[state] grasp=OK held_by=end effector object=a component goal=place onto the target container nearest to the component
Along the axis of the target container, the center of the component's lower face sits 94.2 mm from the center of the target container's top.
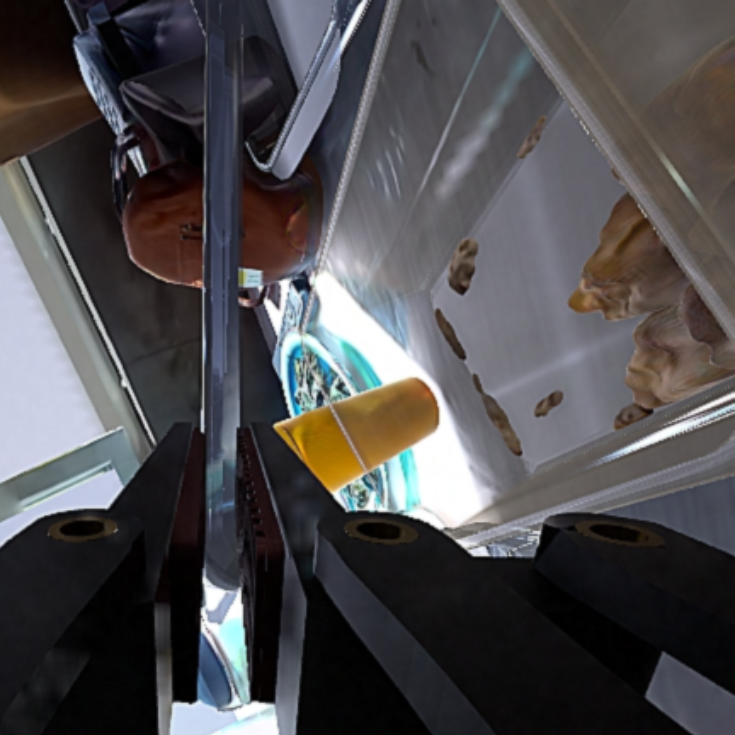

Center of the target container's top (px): [417, 367]
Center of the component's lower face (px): [229, 418]
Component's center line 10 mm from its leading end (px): [207, 418]
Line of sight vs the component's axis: 89°
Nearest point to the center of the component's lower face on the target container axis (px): [240, 451]
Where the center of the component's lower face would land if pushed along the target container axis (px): [416, 330]
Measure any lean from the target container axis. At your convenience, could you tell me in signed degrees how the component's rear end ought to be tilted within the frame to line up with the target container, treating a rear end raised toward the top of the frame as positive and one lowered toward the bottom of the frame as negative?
-25°
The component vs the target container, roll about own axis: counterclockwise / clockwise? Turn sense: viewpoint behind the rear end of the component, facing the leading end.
Counterclockwise
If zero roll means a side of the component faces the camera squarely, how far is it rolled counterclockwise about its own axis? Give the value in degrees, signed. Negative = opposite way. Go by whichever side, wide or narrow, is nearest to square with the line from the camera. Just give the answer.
24
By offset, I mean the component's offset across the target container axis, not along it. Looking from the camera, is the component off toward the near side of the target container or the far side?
Near side
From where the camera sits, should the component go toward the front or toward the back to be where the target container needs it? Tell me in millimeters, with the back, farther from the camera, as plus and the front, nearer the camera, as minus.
+10.2 mm
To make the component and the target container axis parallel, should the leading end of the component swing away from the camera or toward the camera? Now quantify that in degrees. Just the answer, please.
Away, 7°
